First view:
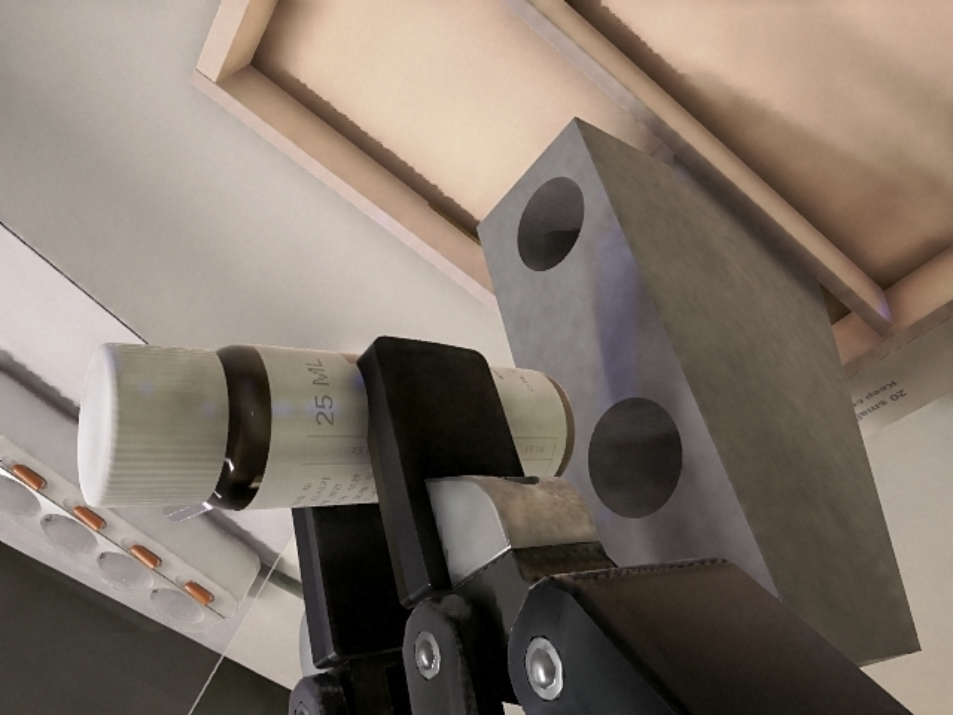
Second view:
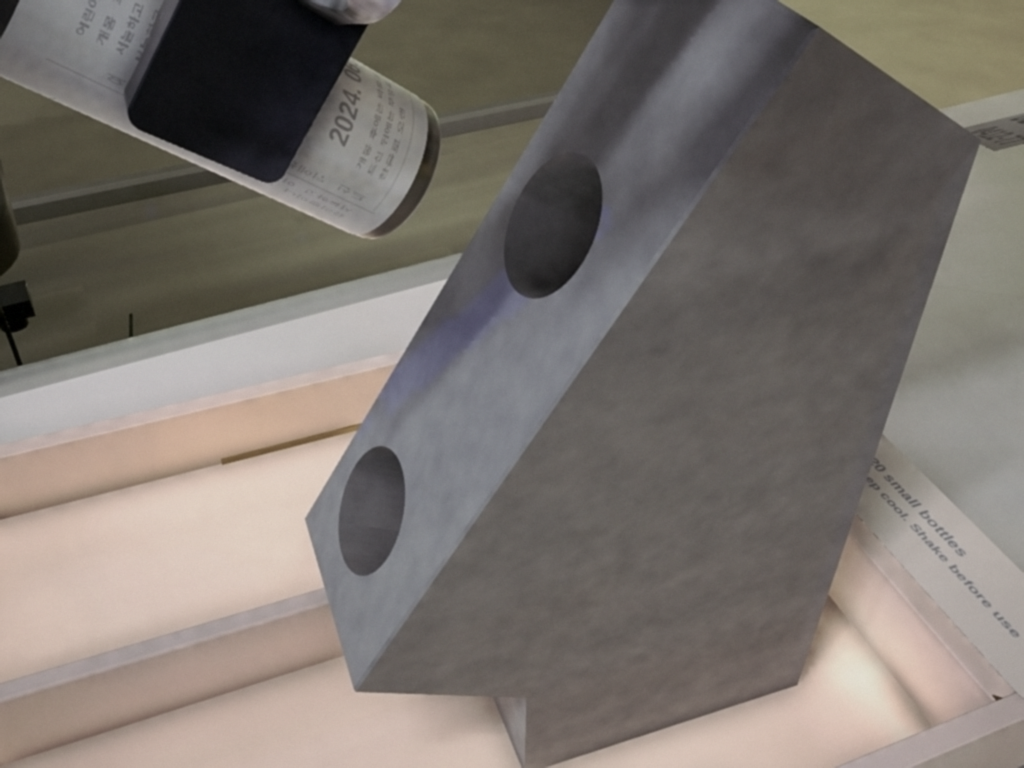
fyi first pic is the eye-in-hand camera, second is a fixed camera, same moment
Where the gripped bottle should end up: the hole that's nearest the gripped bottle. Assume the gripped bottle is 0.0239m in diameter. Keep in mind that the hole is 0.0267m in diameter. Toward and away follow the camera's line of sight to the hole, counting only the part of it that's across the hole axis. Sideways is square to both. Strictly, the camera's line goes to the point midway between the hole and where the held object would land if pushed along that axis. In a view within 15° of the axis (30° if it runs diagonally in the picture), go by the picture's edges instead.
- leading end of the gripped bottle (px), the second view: (399, 173)
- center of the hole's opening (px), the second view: (550, 225)
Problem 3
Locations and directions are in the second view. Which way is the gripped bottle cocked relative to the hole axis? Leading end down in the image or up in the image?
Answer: down
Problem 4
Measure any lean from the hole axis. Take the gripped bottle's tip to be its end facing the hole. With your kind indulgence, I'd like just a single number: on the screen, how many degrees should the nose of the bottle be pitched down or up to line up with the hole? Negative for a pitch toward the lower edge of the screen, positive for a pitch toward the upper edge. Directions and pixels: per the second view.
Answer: +5°
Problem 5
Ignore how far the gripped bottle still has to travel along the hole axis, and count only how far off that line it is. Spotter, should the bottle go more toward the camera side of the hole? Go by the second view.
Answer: Yes
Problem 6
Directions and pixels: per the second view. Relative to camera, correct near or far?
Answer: Near
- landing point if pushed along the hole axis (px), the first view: (634, 445)
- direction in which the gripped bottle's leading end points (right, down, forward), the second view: [0.72, 0.28, 0.63]
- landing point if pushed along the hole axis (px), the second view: (541, 229)
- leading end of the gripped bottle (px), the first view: (536, 430)
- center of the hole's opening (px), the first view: (632, 456)
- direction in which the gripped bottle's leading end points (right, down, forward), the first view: [0.78, 0.08, 0.62]
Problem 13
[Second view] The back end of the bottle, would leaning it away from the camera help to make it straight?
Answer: Yes
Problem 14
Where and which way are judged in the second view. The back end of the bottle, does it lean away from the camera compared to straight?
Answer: No
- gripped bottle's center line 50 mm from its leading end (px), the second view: (88, 13)
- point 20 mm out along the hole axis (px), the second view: (457, 187)
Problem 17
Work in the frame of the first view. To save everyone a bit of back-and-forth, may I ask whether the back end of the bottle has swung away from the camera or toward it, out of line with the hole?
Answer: Toward
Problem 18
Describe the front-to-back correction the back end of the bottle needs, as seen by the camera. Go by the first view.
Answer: Leaning away from the camera
